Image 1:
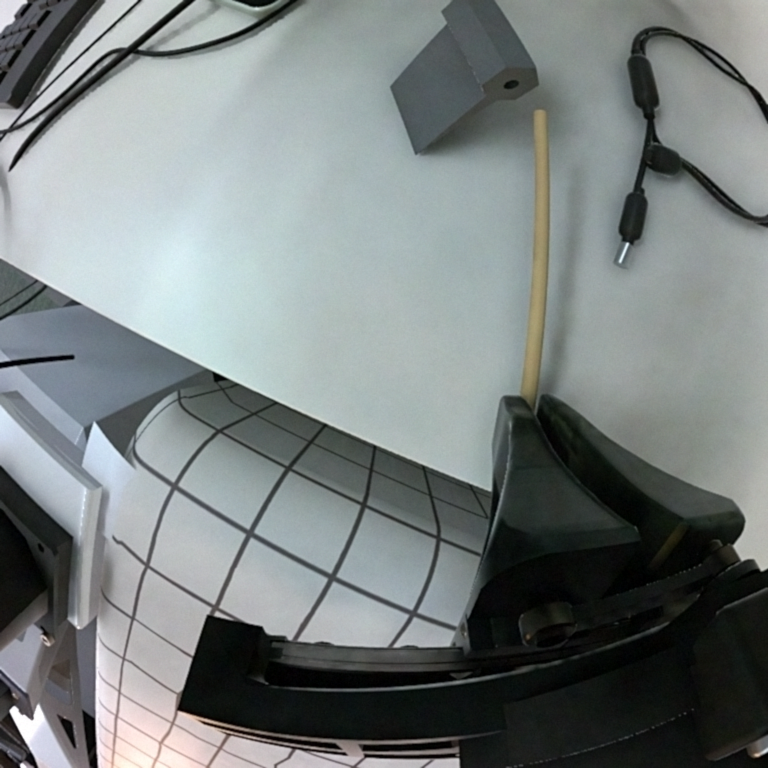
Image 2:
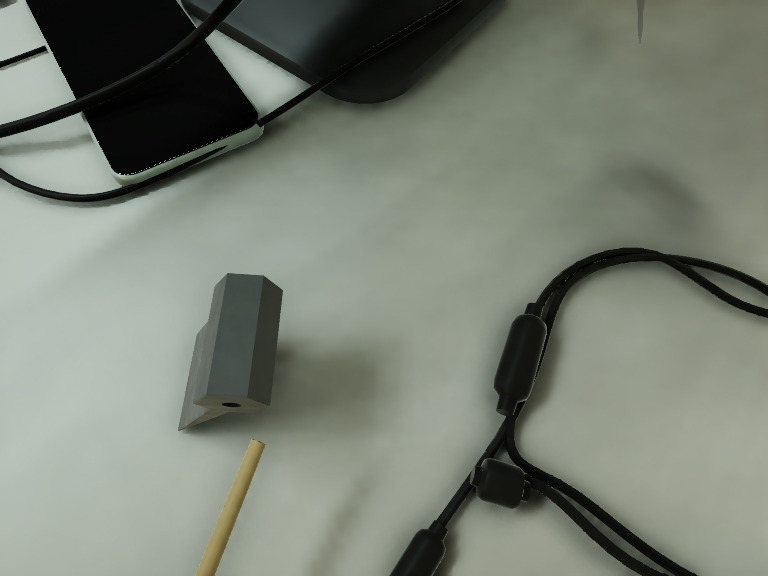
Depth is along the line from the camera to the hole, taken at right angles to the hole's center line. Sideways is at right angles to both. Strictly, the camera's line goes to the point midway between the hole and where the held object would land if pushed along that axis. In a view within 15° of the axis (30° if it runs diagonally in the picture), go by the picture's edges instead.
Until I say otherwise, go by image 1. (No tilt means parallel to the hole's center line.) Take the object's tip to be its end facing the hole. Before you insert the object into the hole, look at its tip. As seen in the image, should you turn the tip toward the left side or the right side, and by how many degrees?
The left side, 19.4 degrees
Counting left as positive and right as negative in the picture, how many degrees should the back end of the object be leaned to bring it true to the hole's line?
-19.4°
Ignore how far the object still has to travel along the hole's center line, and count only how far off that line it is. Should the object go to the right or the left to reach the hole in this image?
The left
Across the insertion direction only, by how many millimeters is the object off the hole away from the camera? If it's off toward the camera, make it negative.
+7.8 mm
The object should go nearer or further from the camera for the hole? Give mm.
Nearer, 7.8 mm.
